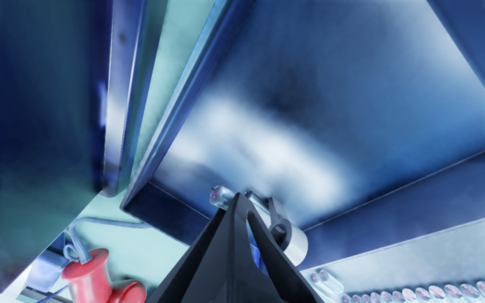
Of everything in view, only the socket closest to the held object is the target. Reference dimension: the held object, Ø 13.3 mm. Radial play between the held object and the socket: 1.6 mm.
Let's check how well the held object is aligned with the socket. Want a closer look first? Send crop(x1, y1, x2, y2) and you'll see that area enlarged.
crop(210, 170, 320, 280)
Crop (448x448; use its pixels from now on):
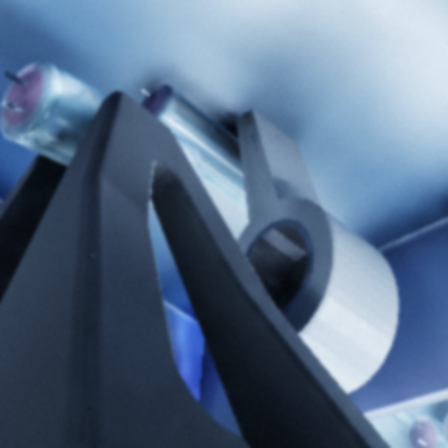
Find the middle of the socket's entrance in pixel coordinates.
[274, 268]
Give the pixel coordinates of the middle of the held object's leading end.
[178, 177]
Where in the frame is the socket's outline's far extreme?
[251, 251]
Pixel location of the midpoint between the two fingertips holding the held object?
[107, 136]
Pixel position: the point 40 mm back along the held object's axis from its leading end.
[25, 98]
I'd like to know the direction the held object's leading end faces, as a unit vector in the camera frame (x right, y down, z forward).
[0.66, 0.53, 0.53]
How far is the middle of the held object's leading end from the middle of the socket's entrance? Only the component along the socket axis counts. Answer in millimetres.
23.7 mm
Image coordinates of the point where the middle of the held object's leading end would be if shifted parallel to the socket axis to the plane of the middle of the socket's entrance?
[263, 238]
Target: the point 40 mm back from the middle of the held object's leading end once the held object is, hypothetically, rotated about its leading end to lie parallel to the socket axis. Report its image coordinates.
[16, 62]
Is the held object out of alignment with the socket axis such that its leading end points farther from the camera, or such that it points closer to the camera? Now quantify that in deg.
Farther, 18°
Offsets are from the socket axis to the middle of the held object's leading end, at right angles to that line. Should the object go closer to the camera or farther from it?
Closer
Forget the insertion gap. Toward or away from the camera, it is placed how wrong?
Too far away from the camera
